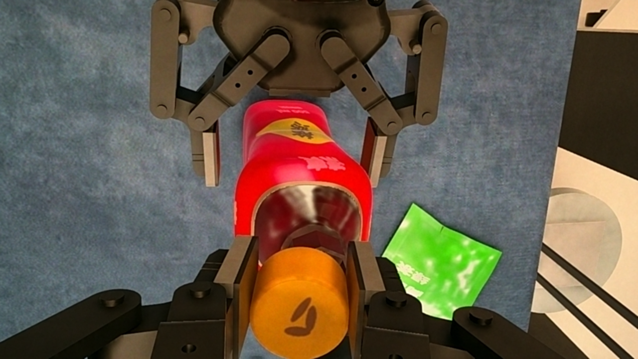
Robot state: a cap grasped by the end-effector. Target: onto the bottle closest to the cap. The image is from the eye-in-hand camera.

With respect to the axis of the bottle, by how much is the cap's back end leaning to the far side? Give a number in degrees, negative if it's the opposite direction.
0
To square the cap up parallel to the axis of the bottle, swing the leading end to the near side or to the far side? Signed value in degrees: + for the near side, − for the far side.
0
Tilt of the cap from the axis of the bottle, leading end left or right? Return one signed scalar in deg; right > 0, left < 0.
7
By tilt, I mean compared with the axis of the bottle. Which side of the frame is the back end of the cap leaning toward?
Left
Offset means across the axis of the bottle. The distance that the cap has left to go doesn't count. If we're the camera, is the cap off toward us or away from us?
toward us
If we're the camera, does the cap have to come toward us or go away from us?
away from us
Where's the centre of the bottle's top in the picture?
x=319, y=278
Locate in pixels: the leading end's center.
x=301, y=287
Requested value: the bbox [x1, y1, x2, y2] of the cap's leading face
[255, 246, 347, 326]
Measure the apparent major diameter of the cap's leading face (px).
92 px
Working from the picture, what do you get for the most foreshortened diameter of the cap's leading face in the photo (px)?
80 px
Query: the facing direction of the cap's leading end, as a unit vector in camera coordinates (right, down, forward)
[-0.01, -0.34, 0.94]
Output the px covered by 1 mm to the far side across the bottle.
2.4
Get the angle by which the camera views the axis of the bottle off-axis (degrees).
31°
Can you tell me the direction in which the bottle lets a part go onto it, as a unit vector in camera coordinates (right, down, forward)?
[-0.12, -0.31, 0.94]
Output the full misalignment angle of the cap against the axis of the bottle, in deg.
7°
